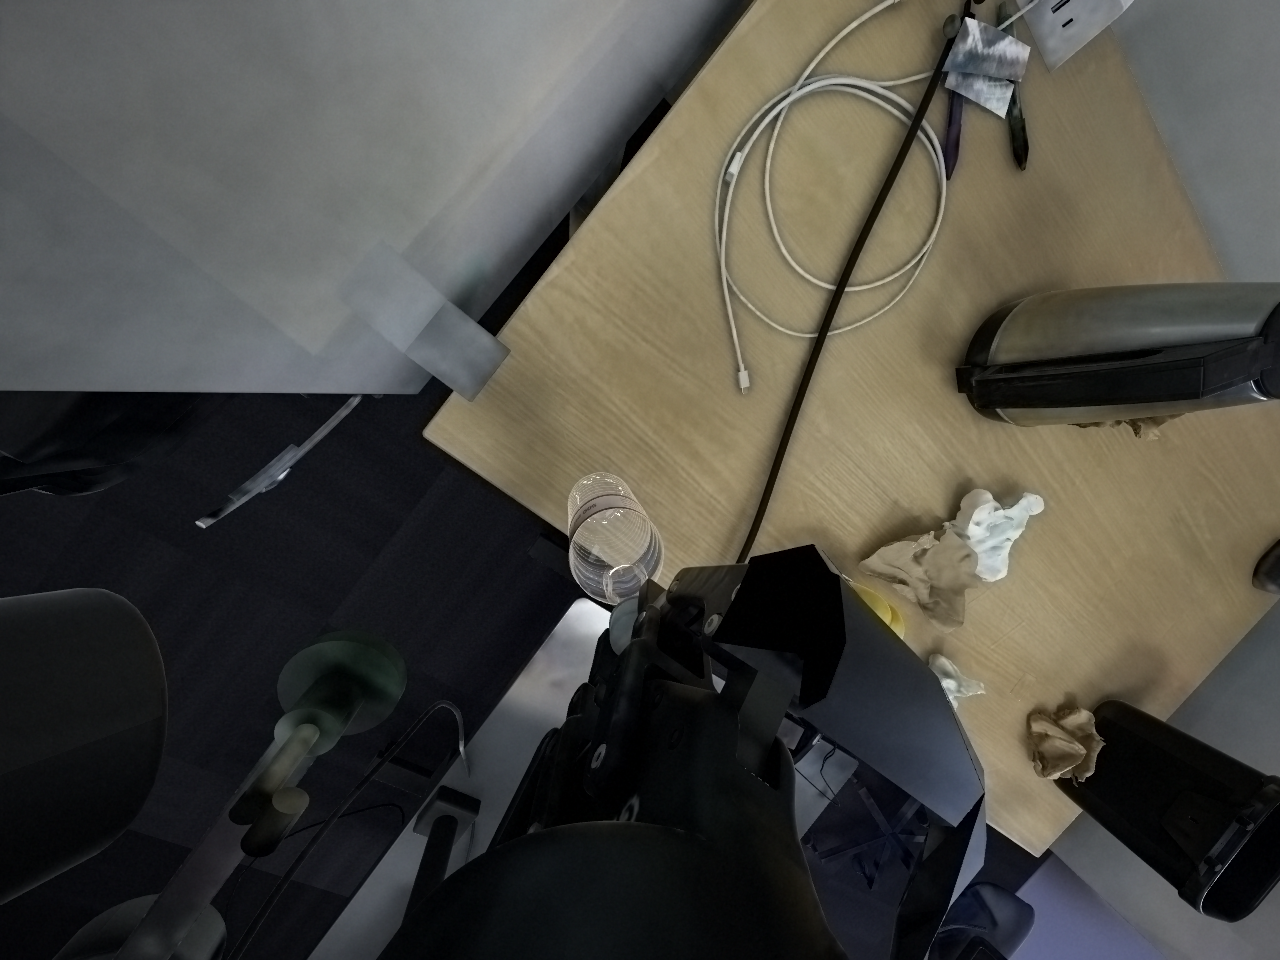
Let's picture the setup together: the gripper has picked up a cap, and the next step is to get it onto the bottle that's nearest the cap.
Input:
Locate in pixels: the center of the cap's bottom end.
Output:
(640, 623)

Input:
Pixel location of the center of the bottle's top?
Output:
(628, 589)

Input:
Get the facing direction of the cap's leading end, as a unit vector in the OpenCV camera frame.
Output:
[0.01, -0.15, 0.99]

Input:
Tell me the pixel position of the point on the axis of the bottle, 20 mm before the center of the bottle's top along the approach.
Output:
(634, 608)

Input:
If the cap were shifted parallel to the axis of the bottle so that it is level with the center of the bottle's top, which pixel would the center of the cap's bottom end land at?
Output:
(629, 589)

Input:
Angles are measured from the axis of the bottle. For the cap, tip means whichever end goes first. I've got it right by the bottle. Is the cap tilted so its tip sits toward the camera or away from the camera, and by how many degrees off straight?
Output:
Tip away from the camera, 7°

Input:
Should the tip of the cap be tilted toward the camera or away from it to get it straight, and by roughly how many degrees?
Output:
Toward the camera, 7°

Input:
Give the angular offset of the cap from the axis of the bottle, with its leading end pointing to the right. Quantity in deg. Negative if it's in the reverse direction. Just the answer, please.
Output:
10

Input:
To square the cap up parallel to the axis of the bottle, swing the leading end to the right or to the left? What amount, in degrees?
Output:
Left, 10°

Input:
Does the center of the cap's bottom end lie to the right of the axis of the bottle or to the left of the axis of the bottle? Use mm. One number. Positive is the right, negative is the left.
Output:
0.4

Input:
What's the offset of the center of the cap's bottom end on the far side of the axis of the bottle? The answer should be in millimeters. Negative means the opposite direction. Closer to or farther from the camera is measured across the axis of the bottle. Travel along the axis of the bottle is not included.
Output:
0.4
